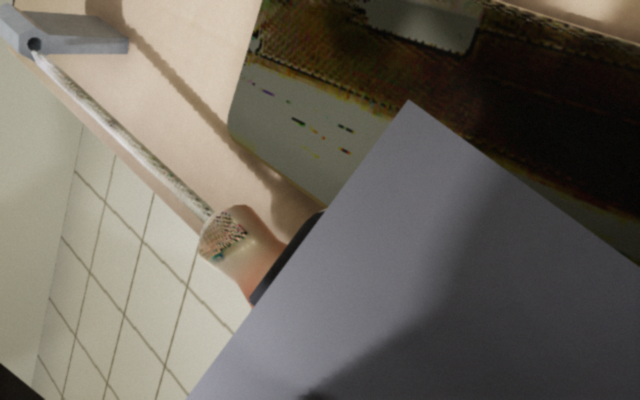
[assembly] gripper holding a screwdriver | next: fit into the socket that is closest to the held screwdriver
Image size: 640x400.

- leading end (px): (33, 52)
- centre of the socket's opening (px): (35, 44)
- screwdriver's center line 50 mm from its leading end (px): (94, 109)
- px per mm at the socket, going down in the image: 2.3
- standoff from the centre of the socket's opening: 5.6 mm
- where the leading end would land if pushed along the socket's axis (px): (29, 48)
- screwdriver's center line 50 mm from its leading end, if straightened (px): (80, 96)

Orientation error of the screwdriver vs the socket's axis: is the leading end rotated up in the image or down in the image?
up

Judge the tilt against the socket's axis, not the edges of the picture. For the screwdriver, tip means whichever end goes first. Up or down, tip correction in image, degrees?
Down 8°

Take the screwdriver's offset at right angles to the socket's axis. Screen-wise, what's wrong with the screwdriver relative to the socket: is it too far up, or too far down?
It's too far down on the screen.

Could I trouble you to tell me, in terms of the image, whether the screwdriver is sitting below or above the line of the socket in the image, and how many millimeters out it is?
Below, 0.9 mm
